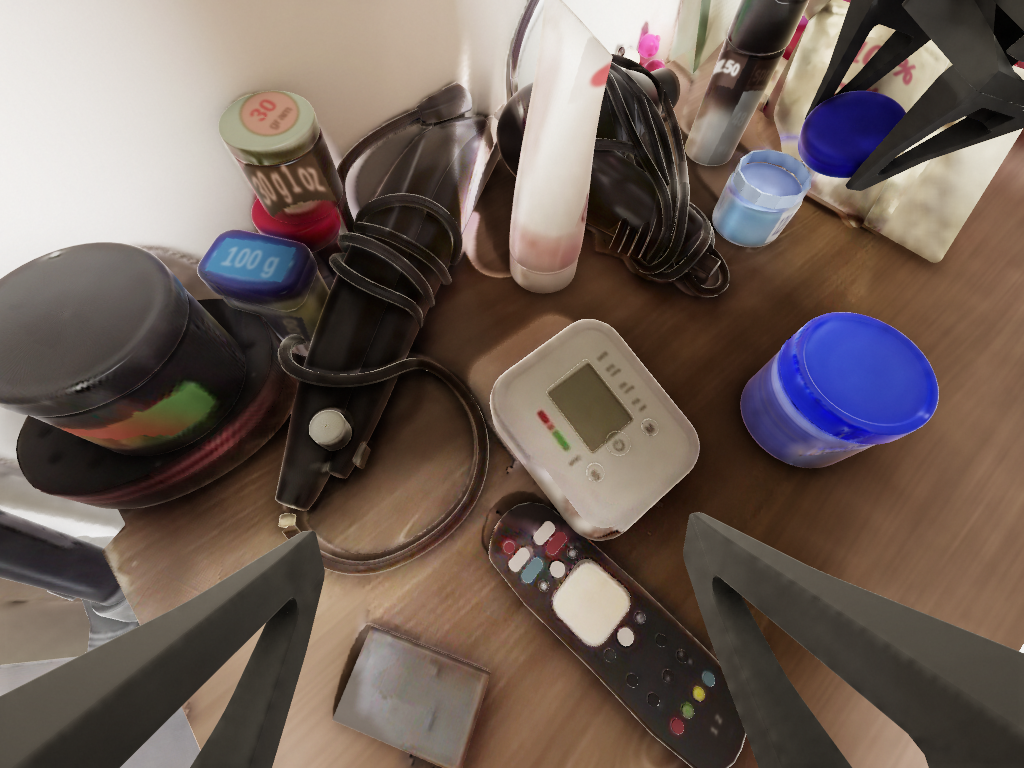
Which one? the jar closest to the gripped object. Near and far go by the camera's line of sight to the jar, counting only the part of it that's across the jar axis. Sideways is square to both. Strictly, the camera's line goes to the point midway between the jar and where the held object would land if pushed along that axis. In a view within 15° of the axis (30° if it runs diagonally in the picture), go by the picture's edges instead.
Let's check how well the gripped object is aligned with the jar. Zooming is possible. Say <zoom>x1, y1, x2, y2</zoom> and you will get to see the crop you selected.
<zoom>690, 20, 940, 270</zoom>
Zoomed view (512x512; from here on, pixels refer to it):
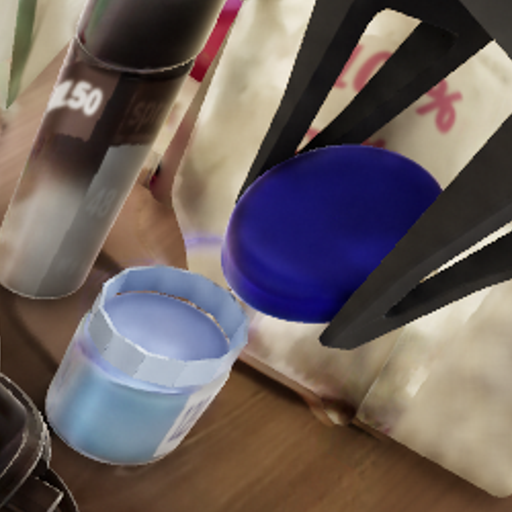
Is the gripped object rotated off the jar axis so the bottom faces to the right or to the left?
right
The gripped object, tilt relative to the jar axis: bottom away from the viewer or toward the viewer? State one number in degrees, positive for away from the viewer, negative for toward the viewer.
19
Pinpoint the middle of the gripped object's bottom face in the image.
[323, 251]
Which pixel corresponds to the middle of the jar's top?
[174, 312]
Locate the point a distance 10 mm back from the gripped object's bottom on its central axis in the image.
[334, 226]
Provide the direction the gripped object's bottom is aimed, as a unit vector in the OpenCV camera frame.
[0.33, 0.30, 0.90]
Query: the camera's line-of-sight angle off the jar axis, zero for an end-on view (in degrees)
57°
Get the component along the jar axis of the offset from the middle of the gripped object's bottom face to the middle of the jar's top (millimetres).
34.8 mm
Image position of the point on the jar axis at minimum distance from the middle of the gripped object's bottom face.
[229, 221]
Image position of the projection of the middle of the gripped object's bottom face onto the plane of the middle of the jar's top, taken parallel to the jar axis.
[258, 342]
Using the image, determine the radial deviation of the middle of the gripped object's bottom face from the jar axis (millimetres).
30.3 mm
